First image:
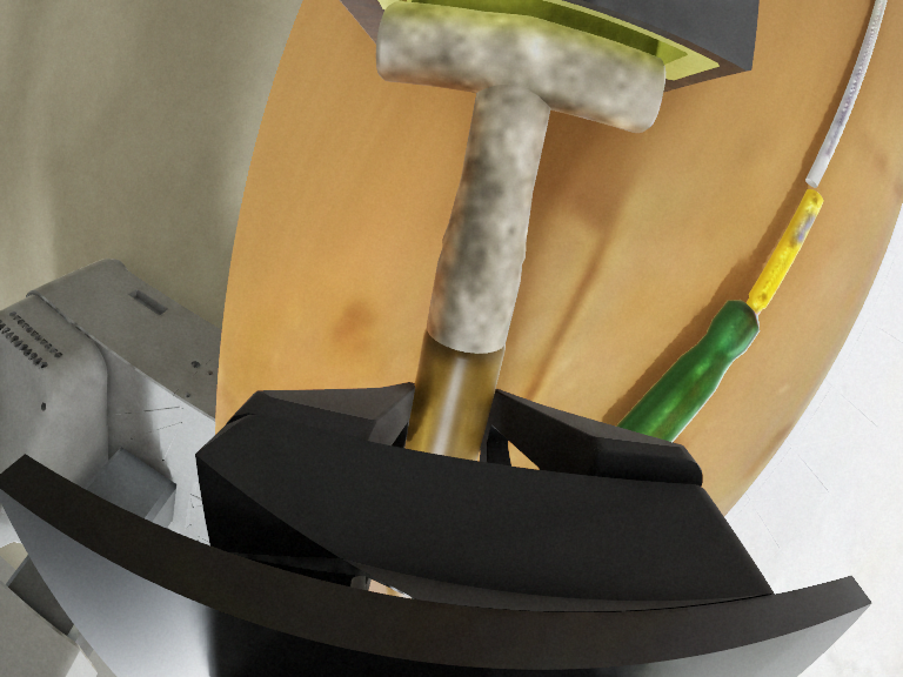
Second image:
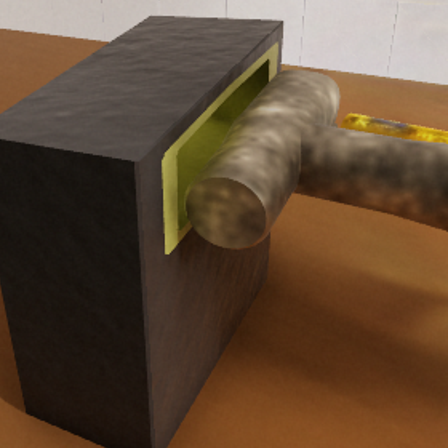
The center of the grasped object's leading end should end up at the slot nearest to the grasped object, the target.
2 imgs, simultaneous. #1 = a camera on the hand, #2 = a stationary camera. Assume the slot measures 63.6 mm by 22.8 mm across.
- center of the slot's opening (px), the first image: x=543, y=19
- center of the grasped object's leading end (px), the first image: x=529, y=19
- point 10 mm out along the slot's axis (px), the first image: x=535, y=57
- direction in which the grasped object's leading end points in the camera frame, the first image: [0.17, -0.87, -0.47]
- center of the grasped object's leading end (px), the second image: x=226, y=143
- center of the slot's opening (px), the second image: x=228, y=137
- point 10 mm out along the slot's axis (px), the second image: x=266, y=142
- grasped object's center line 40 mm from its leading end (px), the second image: x=397, y=177
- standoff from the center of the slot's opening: 1 mm
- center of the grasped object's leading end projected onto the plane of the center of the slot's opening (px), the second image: x=223, y=143
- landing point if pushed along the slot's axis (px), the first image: x=529, y=16

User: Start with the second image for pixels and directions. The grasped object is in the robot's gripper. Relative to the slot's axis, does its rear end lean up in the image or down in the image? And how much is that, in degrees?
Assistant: down, 3.1 deg

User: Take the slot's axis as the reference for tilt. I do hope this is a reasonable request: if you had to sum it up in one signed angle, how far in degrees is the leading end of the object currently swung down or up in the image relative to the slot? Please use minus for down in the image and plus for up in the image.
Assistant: +3.1°

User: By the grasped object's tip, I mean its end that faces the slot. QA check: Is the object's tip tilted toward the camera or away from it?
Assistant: The tip is tilted 2.9° toward the camera.

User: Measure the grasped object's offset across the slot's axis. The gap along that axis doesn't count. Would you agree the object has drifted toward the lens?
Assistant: Yes

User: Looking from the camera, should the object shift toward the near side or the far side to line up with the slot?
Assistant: Far side

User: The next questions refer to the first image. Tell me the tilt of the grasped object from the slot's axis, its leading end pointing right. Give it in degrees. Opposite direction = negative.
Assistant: -0.8
